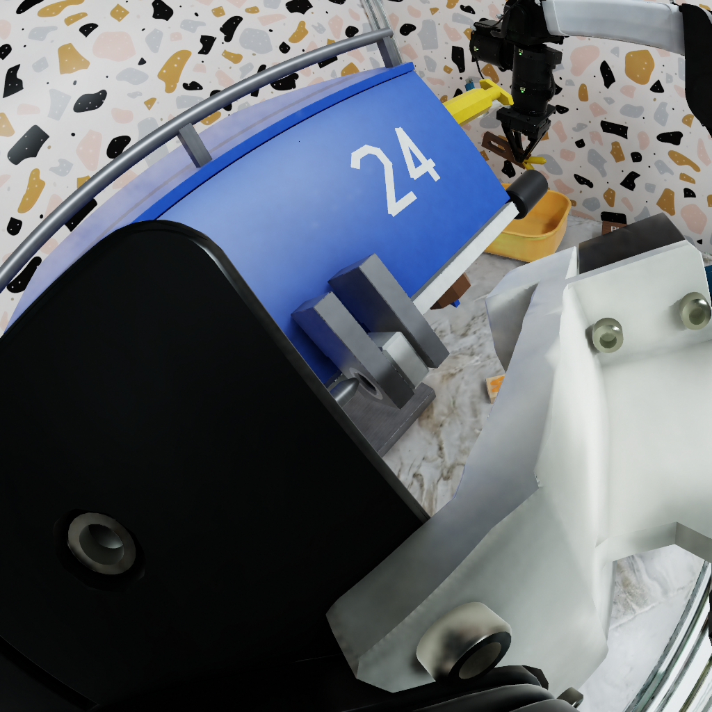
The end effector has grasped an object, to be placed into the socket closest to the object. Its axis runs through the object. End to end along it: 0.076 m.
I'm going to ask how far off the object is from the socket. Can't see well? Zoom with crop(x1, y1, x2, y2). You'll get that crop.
crop(320, 330, 420, 430)
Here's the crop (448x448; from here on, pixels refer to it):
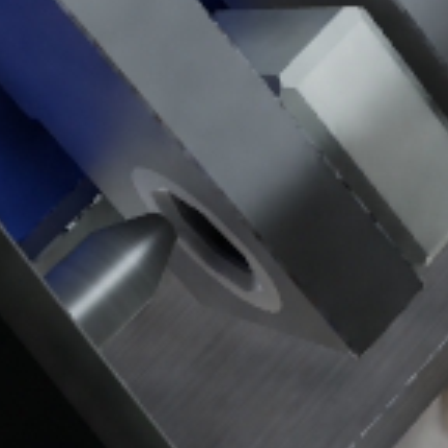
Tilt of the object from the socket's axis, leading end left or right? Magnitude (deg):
right, 2 degrees
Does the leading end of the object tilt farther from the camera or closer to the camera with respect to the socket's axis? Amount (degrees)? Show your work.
If it were straight, the object would be seen about 77° from end-on
It's seen about 72° from end-on
Its tail end leans 77 - 72 = 5° closer to the camera, so its leading end points farther from the camera
So: farther, 5 degrees
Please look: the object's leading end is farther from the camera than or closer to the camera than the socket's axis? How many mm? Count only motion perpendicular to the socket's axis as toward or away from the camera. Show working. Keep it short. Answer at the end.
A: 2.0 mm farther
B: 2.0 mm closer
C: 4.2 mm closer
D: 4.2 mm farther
Leading end at (166, 223), socket at (205, 240)
Gap along the axis ≈ 1.7 mm
Pushed straight in, it lands at (181, 208)
Its miss has a component of 5.8 px closer to the camera
Scale that way ≈ 2.94 px/mm
Offset = 5.8 / 2.94 = 2.0 mm
So: B
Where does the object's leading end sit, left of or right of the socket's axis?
left
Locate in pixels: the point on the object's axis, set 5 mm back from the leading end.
(121, 266)
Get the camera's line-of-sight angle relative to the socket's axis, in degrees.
77 degrees
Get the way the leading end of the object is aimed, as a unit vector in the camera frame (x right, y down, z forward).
[0.69, -0.63, 0.35]
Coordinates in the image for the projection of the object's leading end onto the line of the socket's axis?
(191, 255)
